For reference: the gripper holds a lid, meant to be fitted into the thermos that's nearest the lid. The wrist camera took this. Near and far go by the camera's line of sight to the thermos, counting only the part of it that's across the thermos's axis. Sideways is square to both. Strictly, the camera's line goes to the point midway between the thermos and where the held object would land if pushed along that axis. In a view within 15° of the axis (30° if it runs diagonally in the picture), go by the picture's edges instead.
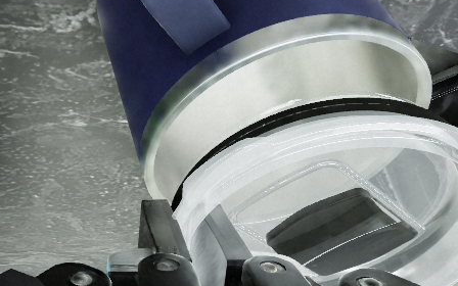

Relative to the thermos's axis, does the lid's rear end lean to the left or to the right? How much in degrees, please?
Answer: 3 deg left
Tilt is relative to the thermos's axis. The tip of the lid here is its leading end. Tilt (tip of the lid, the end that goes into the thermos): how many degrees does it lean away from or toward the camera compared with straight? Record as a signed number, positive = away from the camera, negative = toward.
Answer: 10°
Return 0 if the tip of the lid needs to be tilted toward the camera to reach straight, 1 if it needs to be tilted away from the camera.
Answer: 0
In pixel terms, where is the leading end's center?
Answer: (305, 195)
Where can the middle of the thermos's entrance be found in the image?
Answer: (284, 148)
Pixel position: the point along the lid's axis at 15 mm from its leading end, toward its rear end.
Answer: (320, 234)
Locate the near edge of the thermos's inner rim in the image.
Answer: (244, 66)
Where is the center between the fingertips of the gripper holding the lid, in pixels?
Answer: (176, 233)
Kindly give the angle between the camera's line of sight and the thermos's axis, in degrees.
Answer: 55
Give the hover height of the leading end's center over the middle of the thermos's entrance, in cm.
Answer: 1.85
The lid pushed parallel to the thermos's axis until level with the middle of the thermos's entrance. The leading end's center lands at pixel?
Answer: (283, 149)
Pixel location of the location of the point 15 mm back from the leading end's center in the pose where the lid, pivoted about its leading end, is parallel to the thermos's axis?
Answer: (326, 237)
